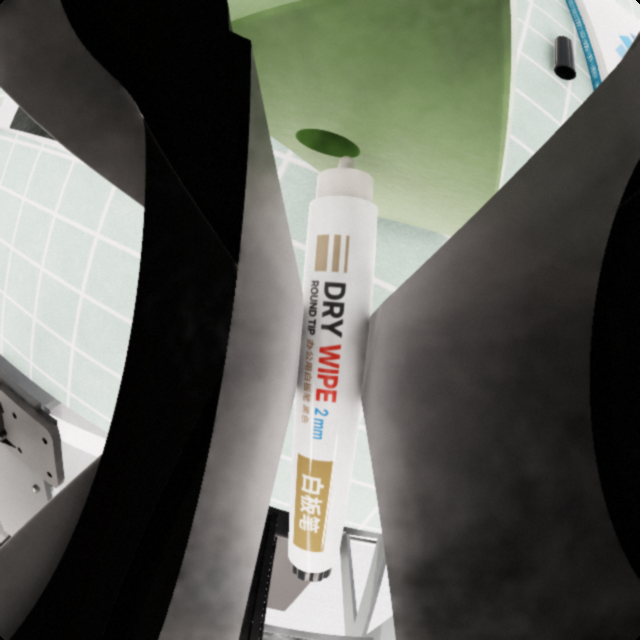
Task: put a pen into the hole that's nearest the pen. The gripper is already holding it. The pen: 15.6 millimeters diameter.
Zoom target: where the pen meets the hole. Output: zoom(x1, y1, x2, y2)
zoom(190, 60, 530, 400)
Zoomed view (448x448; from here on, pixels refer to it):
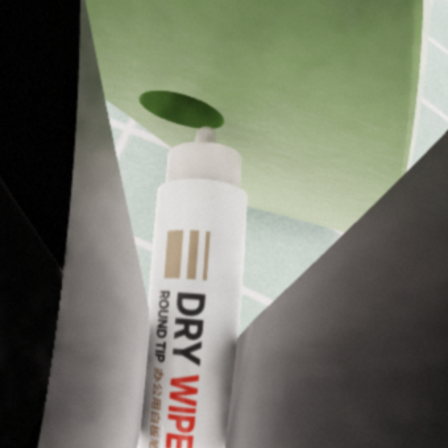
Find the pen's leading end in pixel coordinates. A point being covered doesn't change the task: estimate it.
[206, 127]
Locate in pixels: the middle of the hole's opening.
[181, 110]
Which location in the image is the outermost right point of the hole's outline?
[223, 124]
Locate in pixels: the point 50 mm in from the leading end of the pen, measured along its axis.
[186, 405]
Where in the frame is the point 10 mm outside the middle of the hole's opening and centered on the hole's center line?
[166, 157]
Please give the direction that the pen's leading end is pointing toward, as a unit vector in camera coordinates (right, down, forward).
[0.08, -1.00, -0.06]
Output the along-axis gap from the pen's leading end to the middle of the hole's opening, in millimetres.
3 mm
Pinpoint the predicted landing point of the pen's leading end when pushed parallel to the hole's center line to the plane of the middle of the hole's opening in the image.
[211, 114]
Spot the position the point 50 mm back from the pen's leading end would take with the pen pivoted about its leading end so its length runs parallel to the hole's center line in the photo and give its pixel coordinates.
[129, 385]
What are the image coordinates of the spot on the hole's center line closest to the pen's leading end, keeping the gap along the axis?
[177, 123]
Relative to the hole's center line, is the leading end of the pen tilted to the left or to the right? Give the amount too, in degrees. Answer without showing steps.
left, 12°
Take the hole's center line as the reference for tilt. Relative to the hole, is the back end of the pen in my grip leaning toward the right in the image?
Yes
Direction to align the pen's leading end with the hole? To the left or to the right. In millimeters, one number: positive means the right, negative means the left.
-5
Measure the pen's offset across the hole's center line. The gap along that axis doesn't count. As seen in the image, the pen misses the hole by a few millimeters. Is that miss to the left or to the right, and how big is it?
To the right, 5 mm
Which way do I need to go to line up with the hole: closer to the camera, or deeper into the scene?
Deeper into the scene.
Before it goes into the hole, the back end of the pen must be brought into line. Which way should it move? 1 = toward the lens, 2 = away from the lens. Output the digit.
2
